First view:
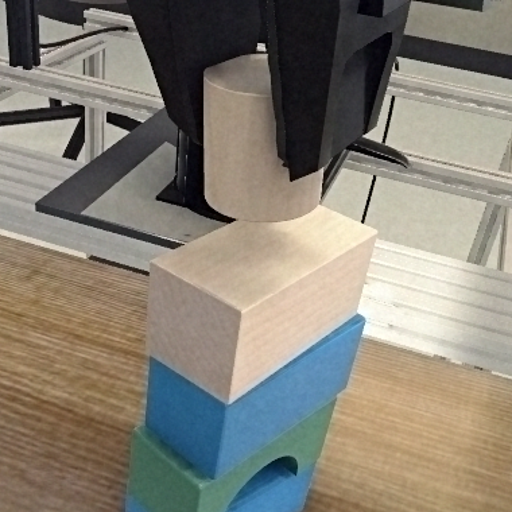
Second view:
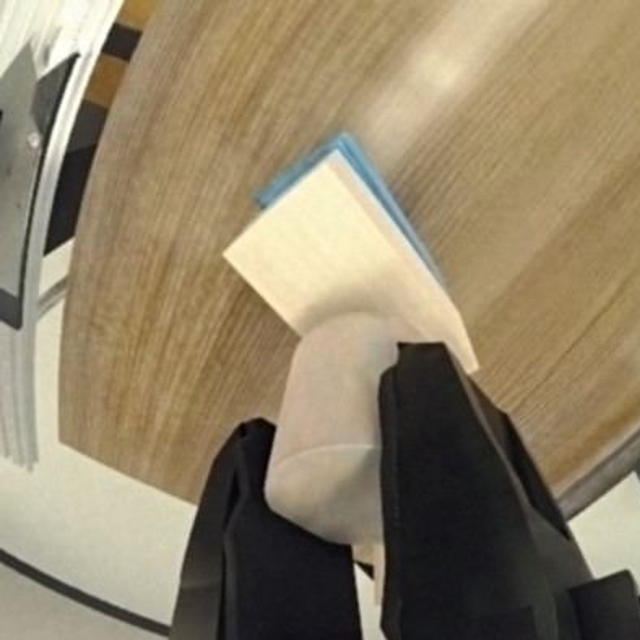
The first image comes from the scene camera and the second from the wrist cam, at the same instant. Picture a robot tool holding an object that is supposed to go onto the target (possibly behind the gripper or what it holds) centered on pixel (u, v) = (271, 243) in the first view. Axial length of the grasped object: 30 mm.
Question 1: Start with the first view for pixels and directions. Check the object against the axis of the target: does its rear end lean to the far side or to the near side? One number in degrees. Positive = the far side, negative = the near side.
-1
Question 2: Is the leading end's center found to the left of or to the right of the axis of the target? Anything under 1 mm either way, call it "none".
left
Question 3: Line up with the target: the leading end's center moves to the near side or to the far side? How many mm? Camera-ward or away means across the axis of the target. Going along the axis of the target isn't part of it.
far side, 3.2 mm
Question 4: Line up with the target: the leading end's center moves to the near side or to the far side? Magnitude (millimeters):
far side, 3.2 mm
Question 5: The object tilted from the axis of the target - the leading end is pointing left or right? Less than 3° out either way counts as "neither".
right
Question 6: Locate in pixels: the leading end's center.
(262, 195)
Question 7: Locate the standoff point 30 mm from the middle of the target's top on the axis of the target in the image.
(289, 134)
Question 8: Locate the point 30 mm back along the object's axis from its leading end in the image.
(267, 72)
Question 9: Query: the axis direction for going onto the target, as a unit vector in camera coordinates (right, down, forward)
[-0.10, 0.80, 0.59]
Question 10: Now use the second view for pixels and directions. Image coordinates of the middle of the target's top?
(358, 313)
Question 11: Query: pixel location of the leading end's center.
(365, 371)
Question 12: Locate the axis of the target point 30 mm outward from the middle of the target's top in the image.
(353, 401)
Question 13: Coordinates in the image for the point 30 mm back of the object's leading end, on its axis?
(359, 505)
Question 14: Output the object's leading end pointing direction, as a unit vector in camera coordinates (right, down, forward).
[-0.01, -0.69, 0.72]
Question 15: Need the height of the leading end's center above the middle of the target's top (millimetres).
14.8 mm
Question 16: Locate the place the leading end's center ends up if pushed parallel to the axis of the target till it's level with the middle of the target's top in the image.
(366, 333)
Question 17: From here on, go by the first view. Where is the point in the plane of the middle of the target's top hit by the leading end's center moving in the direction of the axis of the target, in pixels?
(254, 247)
